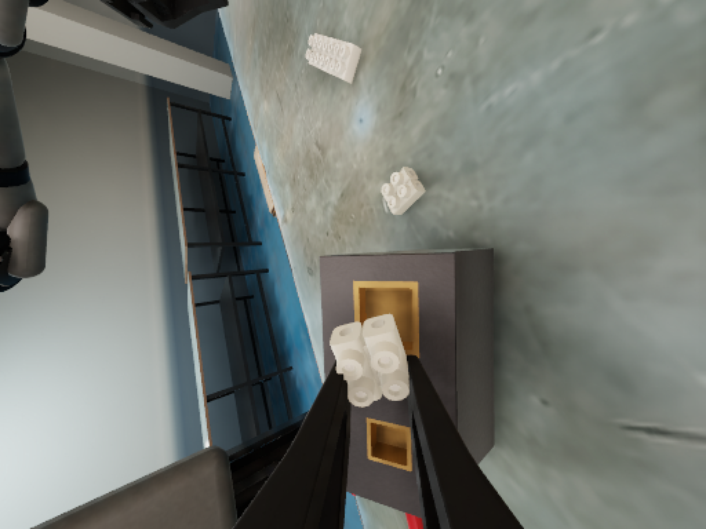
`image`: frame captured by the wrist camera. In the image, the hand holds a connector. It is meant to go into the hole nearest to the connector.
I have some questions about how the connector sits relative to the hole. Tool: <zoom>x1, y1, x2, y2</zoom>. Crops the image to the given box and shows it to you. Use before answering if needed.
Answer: <zoom>270, 220, 450, 400</zoom>
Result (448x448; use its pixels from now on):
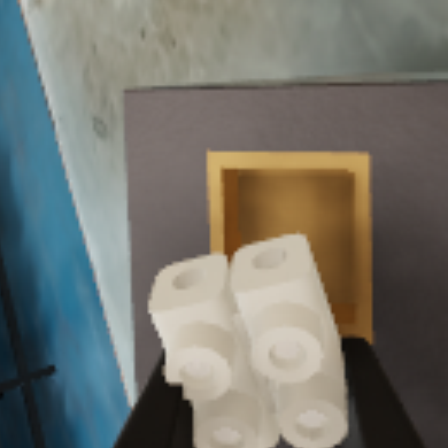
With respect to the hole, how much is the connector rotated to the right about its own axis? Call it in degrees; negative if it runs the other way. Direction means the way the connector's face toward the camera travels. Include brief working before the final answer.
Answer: Across its leading end, its midline runs from (189, 336) to (328, 304)
Matched to the hole, that would run from (185, 322) to (331, 319)
So it's rolled about 14° to the left
=> -14
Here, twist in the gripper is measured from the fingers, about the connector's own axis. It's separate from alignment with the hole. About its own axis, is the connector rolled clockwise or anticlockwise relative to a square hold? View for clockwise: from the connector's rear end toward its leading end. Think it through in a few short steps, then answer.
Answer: Across its leading end, its midline runs from (189, 336) to (328, 304)
Square in the fingers, that would run from (185, 321) to (331, 320)
So it's rolled about 15° anticlockwise
=> anticlockwise
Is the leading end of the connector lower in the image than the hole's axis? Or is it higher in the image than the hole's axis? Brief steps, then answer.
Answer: Leading end at (257, 320), hole at (286, 243)
Gap along the axis ≈ 16.2 mm
Pushed straight in, it lands at (284, 282)
Its miss has a component of 38.4 px toward the bottom of the picture
Scale that way ≈ 5.95 px/mm
Offset = 38.4 / 5.95 = 6.5 mm
=> lower
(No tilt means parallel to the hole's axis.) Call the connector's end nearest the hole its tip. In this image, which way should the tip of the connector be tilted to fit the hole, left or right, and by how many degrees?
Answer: Right, 15 degrees
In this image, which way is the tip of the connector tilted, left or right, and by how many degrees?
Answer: Left, 15 degrees
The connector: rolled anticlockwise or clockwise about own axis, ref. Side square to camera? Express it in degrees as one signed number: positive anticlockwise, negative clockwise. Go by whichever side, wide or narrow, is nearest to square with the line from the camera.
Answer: +18
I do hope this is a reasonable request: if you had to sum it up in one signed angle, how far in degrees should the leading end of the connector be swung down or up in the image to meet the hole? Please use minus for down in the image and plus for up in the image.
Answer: -14°
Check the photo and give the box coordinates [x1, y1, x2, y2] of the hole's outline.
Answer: [221, 167, 356, 325]
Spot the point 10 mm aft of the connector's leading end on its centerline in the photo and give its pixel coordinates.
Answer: (256, 372)
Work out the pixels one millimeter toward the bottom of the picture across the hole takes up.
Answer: 6.0
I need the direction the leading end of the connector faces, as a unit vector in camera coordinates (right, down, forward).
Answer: [0.09, -0.31, 0.94]
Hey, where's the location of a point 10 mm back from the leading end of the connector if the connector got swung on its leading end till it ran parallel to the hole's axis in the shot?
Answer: (234, 352)
